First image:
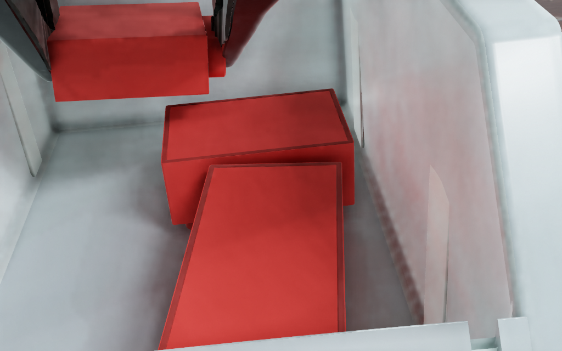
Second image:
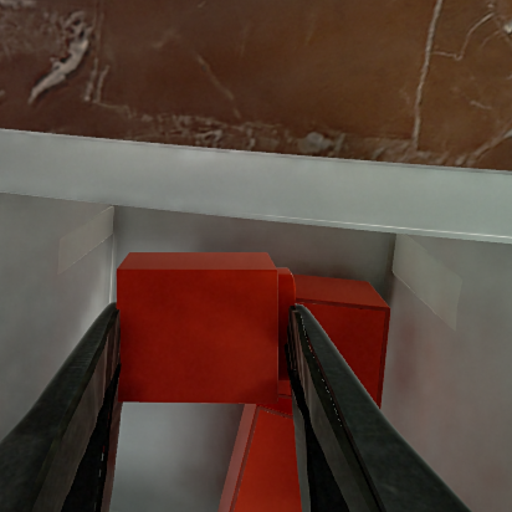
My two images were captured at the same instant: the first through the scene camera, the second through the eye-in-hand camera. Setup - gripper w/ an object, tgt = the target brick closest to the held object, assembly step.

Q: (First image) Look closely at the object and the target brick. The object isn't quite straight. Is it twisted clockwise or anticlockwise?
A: anticlockwise

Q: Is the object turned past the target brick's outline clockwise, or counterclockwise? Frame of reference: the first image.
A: counterclockwise

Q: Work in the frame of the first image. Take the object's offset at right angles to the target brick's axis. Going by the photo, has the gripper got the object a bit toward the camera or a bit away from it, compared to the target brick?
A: A bit away from the camera, 16 mm.

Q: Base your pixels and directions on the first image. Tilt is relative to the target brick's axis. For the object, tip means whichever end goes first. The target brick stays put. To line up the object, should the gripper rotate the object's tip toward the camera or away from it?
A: Rotate the tip 3.1° away from the camera.

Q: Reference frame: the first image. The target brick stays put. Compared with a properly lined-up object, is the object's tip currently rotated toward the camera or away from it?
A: The tip is rotated 3.1° toward the camera.

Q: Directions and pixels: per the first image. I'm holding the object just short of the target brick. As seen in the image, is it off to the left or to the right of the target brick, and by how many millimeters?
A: To the left, 30 mm

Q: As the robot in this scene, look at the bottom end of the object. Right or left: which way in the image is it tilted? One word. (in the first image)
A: left

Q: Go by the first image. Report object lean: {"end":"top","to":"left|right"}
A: {"end":"top","to":"right"}
